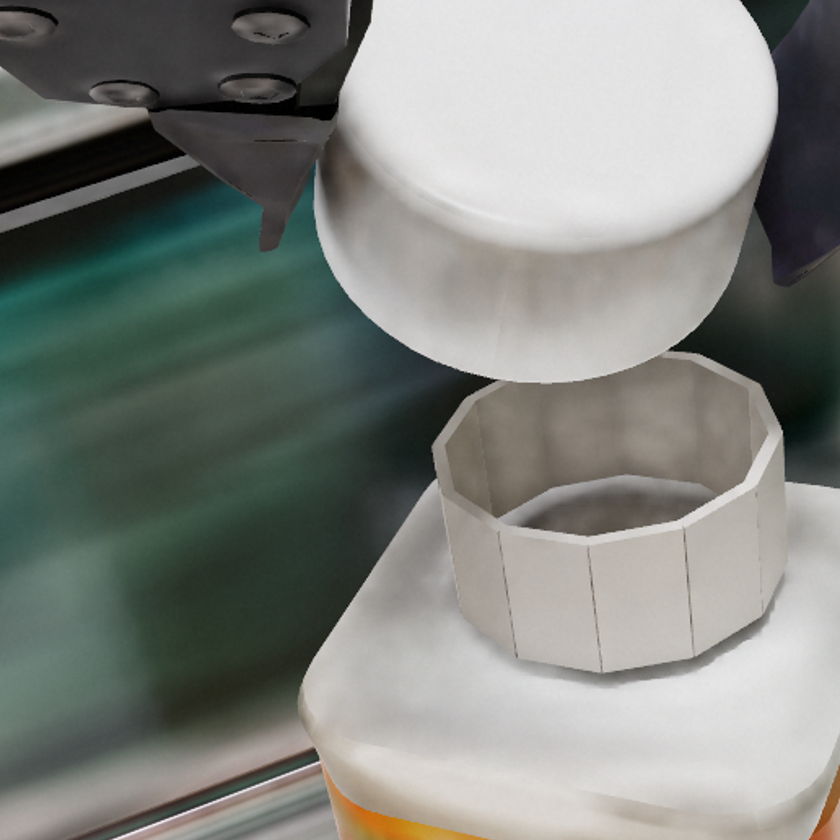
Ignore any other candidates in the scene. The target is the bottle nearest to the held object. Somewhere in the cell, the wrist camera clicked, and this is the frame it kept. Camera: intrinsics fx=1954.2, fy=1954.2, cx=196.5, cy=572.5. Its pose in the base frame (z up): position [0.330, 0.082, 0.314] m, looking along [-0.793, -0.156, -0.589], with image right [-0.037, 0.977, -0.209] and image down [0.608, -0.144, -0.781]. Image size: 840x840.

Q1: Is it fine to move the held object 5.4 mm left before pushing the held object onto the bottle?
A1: No. That move goes the wrong way. Tilt the held object's top 13° left and 22° farther from the camera, pivoting on its leading end. Move the held object 5.4 mm right. Then push it straight on.
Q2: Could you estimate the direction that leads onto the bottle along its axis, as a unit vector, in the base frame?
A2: [0.00, 0.00, -1.00]
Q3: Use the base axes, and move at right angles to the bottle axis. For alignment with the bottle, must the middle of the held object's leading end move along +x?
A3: Yes
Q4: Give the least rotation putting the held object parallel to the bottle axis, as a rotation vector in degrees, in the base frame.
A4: [12, -22, 0]
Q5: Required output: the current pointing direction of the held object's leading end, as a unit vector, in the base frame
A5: [-0.37, -0.21, -0.91]
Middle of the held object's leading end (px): [523, 218]
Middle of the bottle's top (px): [602, 440]
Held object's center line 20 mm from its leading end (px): [555, 71]
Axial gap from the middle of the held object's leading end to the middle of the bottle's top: 27.4 mm
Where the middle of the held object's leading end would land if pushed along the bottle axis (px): [551, 443]
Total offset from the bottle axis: 5.4 mm
